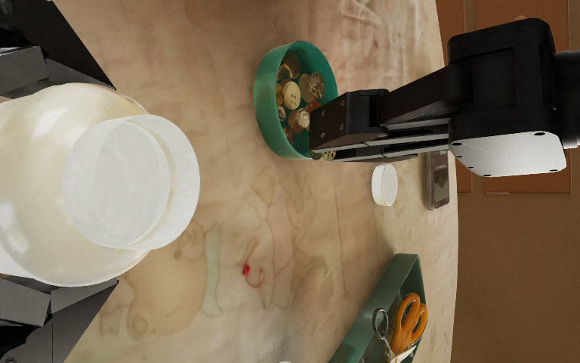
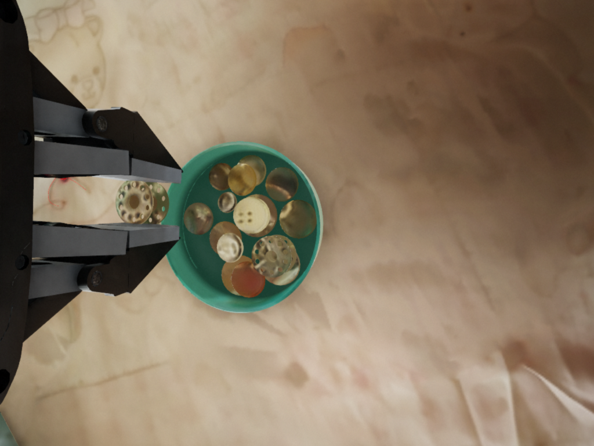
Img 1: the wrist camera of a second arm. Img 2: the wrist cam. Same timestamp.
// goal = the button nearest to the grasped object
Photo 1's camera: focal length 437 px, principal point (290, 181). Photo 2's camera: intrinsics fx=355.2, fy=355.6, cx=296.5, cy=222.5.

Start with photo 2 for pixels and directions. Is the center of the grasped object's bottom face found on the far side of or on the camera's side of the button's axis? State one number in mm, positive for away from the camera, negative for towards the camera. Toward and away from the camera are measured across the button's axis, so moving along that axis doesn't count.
7.5

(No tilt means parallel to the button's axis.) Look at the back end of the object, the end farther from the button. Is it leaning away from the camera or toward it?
Away

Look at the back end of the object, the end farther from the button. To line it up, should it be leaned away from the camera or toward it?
Toward it

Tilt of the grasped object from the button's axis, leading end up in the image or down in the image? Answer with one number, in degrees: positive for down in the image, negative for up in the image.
0

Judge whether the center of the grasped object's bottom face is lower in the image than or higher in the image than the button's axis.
Higher

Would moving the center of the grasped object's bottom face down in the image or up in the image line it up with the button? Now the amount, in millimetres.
7.6 mm down

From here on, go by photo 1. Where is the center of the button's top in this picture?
(287, 139)

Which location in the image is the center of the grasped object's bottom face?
(315, 145)

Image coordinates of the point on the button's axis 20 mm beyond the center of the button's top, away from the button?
(310, 137)

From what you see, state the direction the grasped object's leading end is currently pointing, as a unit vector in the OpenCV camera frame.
[-0.80, -0.07, 0.59]

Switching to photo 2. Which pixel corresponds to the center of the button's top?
(197, 218)

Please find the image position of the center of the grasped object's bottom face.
(151, 203)

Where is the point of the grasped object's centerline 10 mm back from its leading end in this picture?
(135, 203)

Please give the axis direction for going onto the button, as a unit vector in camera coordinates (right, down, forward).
[0.22, -0.03, 0.97]

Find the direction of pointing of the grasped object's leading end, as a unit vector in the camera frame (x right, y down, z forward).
[0.30, -0.02, 0.96]

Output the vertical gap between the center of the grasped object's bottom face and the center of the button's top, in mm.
30.0

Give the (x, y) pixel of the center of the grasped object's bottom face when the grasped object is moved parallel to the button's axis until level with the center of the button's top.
(184, 204)

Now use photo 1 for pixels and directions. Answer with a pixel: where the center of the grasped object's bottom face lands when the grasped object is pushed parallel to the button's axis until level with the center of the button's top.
(280, 147)

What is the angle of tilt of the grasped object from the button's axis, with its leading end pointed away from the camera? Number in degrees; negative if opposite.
1
